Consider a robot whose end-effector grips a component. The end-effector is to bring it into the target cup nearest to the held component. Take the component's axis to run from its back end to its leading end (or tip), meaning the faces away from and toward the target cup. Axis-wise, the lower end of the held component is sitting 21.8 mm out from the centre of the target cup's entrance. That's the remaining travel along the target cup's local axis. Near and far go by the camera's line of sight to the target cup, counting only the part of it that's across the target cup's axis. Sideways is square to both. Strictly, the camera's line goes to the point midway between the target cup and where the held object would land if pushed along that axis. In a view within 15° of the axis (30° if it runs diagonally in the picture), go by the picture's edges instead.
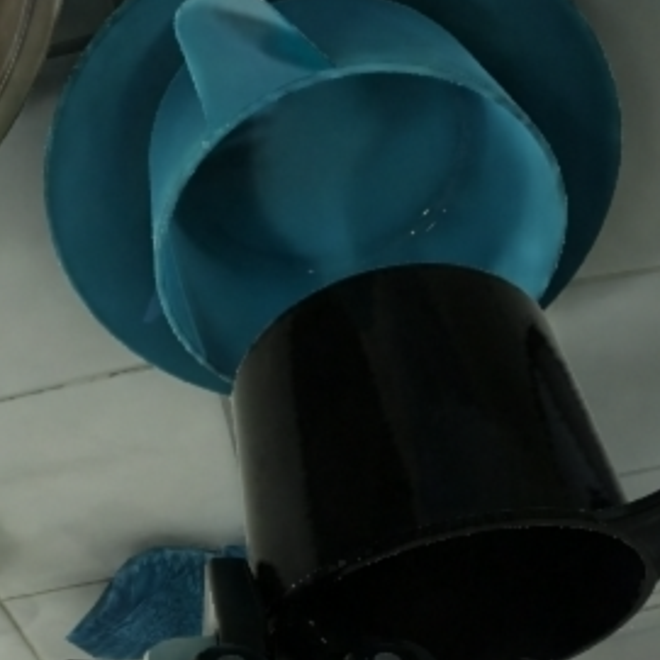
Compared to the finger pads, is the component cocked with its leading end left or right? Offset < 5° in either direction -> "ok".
ok
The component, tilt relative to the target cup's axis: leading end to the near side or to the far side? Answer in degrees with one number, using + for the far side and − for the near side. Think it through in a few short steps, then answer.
If it were straight, the component would be seen about 48° from end-on
It's seen about 52° from end-on
Its back end leans 52 - 48 = 4° to the far side, so its leading end points to the near side
Answer: -4
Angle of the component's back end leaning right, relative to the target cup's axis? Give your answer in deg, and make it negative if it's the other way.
-3
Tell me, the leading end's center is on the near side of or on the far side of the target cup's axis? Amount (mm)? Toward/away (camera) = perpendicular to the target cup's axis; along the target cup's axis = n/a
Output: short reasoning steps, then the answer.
Leading end at (392, 373), target cup at (369, 257)
Gap along the axis ≈ 21.8 mm
Pushed straight in, it lands at (369, 307)
Its miss has a component of 46.3 px to the far side
Scale that way ≈ 3.31 px/mm
Offset = 46.3 / 3.31 = 14.0 mm
Answer: 14.0 mm to the far side
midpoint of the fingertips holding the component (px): (258, 608)
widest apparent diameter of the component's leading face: 316 px
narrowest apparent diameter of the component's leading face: 197 px
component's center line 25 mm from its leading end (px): (419, 469)
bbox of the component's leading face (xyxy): [235, 256, 542, 464]
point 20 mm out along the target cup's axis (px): (393, 316)
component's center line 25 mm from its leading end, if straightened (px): (422, 461)
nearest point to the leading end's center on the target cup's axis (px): (395, 322)
